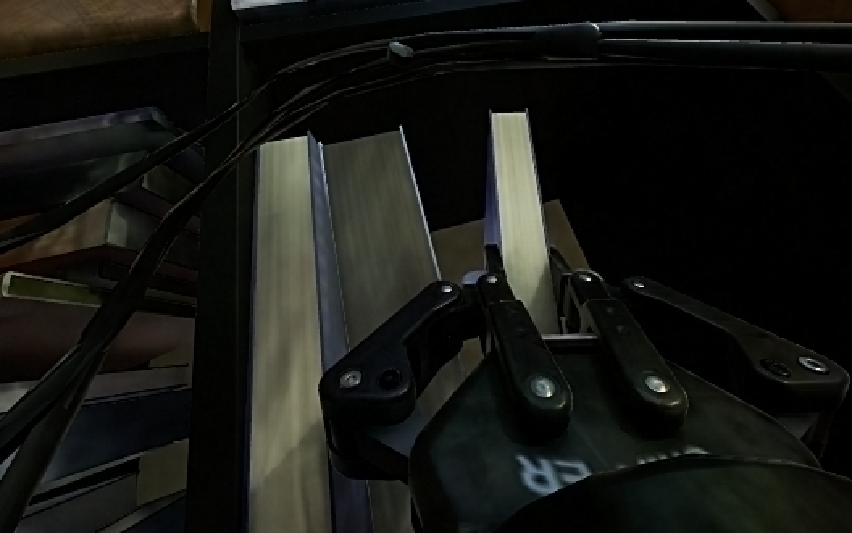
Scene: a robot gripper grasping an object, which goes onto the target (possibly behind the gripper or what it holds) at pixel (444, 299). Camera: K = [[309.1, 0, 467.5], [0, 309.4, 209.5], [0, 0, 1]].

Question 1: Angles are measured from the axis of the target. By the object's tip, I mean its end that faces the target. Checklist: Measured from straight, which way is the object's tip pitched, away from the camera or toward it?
The tip is pitched 6° away from the camera.
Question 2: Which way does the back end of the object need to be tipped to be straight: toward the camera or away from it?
The back end needs to be tipped away from the camera.
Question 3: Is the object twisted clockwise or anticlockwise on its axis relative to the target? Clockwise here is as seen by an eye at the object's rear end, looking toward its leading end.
clockwise
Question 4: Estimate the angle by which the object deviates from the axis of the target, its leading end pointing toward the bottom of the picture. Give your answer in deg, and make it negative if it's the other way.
-14
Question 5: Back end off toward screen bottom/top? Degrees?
Toward screen bottom, 14°
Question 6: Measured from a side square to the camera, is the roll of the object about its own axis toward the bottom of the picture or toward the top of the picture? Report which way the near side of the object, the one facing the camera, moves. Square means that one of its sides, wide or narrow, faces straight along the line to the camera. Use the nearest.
up
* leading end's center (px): (490, 284)
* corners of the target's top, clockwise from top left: (400, 122), (501, 511), (469, 399), (427, 234)
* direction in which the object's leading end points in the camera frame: [-1.00, 0.03, 0.02]
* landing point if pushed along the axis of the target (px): (444, 297)
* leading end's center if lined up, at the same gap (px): (488, 286)
